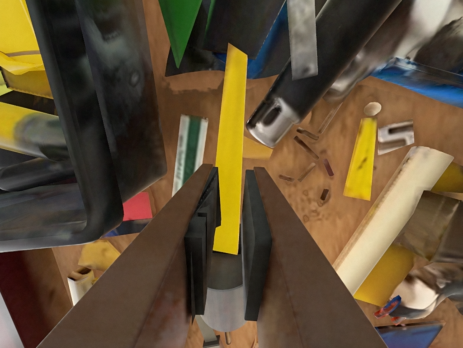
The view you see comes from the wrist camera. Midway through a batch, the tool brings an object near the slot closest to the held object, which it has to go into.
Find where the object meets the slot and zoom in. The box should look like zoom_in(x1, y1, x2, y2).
zoom_in(130, 130, 290, 290)
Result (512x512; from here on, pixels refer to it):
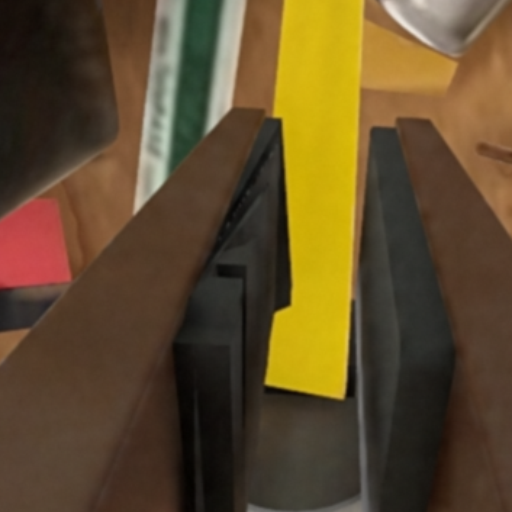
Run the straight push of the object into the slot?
Not yet. Swing the object's back end 7° left and 11° closer to the camera, pivoting on its leading end. Twist it 6° counterclockwise, as seen from its back end. Shift the object 3.8 mm farther from the camera. Then slide it straight in.
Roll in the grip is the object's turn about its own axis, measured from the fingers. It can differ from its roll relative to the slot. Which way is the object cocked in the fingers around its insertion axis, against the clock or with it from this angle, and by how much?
With the clock, 7°
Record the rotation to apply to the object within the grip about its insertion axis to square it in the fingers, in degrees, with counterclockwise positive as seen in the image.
+7°
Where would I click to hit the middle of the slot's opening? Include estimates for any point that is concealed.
(300, 378)
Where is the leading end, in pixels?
(296, 384)
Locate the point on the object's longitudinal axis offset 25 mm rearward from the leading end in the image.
(307, 241)
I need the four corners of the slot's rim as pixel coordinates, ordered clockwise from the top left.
(248, 361), (356, 365), (355, 397), (241, 392)
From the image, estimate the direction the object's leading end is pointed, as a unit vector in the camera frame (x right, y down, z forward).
[-0.08, 0.95, 0.31]
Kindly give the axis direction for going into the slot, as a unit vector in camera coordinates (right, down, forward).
[0.01, 0.87, 0.50]
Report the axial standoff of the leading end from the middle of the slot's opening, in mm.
4.3
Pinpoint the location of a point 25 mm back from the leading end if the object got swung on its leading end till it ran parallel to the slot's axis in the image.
(288, 263)
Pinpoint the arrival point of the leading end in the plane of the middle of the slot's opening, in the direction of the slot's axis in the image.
(297, 400)
